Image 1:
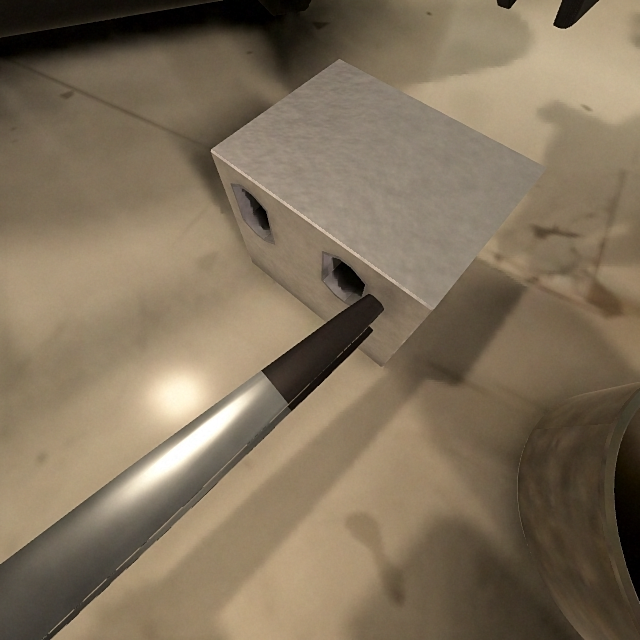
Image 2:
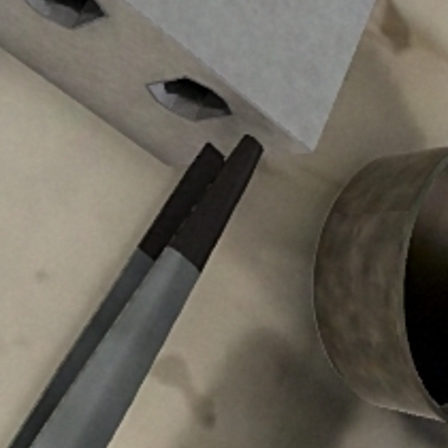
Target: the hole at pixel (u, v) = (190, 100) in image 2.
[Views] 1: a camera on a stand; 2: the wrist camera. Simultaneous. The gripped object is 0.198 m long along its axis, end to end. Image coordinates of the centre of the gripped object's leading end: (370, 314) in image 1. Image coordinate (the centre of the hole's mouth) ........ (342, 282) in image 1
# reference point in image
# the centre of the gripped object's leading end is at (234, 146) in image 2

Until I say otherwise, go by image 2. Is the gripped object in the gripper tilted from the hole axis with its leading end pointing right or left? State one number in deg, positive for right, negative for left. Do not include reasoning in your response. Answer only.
5.1
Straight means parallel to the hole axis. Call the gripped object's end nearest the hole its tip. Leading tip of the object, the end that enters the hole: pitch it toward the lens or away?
Toward the lens
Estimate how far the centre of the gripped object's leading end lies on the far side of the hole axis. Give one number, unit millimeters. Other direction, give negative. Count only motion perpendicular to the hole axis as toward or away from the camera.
2.9
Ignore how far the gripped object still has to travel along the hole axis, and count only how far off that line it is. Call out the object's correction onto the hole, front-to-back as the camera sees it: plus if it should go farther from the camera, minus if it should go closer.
-2.9 mm
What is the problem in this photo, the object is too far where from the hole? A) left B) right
B
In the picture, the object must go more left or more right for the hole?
More left
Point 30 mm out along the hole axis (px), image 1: (266, 361)
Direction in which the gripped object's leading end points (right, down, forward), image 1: [0.75, -0.59, 0.29]
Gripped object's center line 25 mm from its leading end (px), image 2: (179, 240)
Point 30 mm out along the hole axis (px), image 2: (130, 223)
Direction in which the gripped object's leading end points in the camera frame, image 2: [0.48, -0.79, 0.38]
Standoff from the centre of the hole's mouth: 4.0 mm
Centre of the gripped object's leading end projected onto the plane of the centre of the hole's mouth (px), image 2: (241, 130)
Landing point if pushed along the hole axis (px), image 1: (380, 303)
